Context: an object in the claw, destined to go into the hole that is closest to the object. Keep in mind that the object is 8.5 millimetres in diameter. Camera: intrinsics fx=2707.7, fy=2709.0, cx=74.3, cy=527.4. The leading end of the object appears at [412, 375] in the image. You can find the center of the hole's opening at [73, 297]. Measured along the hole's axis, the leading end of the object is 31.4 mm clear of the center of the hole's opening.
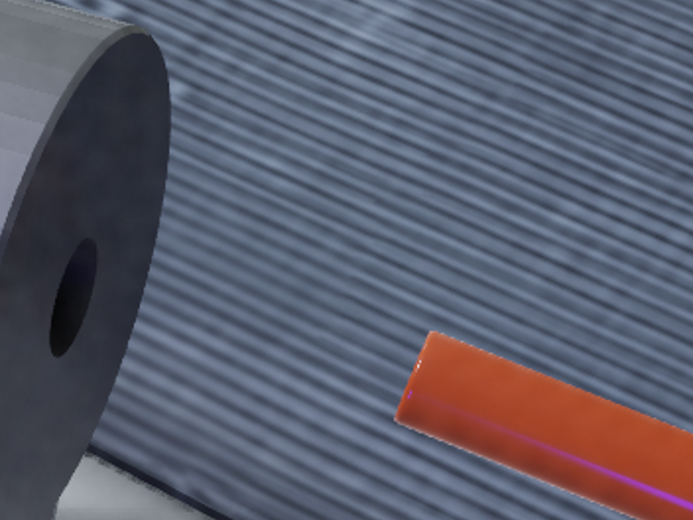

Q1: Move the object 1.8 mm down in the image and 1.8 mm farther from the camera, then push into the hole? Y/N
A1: No. Swing the object's tail end 5° up in the image and 7° closer to the camera, pivoting on its leading end. Then make that move, and guide it straight in.
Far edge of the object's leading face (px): [413, 375]
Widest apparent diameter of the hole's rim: 125 px
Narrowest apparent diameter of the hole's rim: 33 px
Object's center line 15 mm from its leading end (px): [576, 441]
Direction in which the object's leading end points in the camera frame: [-0.92, -0.38, 0.12]
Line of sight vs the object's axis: 88°
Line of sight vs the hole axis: 74°
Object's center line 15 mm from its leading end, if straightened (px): [581, 425]
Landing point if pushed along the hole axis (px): [74, 276]
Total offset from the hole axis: 2.5 mm
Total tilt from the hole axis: 9°
